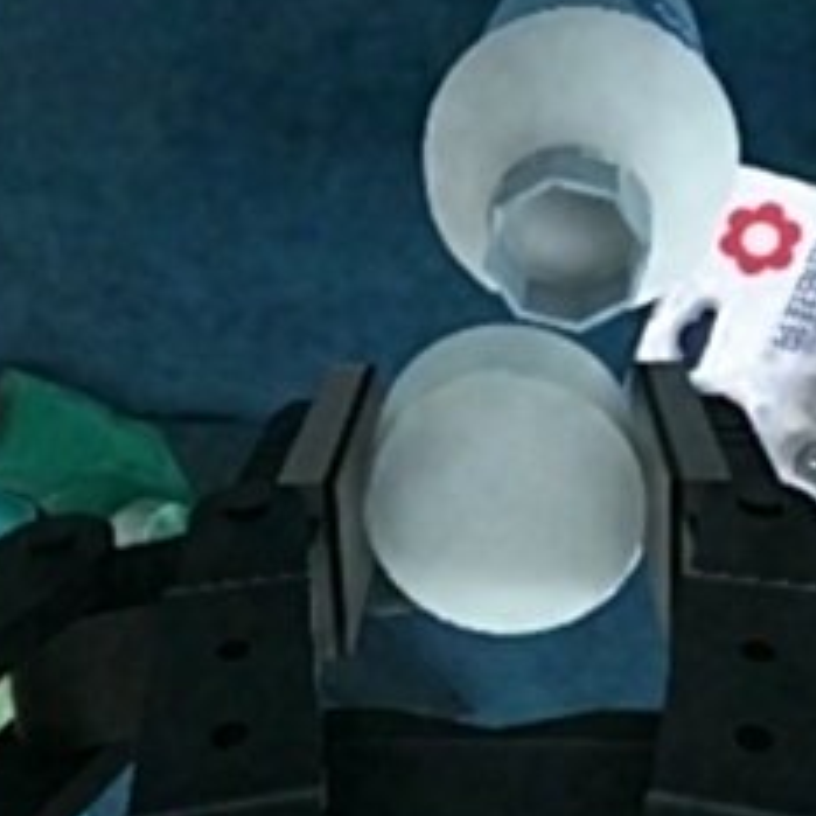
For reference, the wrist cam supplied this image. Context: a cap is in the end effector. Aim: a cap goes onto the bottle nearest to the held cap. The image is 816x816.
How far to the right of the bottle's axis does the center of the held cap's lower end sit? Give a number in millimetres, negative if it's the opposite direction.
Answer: -4.7
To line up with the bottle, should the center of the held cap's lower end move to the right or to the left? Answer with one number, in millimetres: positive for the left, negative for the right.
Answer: -4.7
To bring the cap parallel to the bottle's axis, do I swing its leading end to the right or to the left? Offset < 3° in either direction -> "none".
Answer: Right
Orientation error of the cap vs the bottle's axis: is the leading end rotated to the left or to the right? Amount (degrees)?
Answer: Left, 5°
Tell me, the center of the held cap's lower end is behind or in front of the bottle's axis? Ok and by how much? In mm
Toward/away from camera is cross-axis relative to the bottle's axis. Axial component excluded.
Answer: Behind, 6.8 mm
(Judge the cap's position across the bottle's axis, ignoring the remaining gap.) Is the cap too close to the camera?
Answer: No.
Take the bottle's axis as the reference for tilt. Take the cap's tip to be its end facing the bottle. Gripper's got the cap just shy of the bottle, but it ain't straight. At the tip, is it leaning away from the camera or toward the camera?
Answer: Away
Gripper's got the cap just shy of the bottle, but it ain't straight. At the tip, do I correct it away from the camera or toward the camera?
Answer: Toward
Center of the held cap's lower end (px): (506, 448)
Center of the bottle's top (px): (565, 256)
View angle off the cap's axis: 24°
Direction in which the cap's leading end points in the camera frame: [0.05, -0.19, 0.98]
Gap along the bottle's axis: 50.0 mm
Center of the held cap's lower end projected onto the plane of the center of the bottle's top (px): (534, 286)
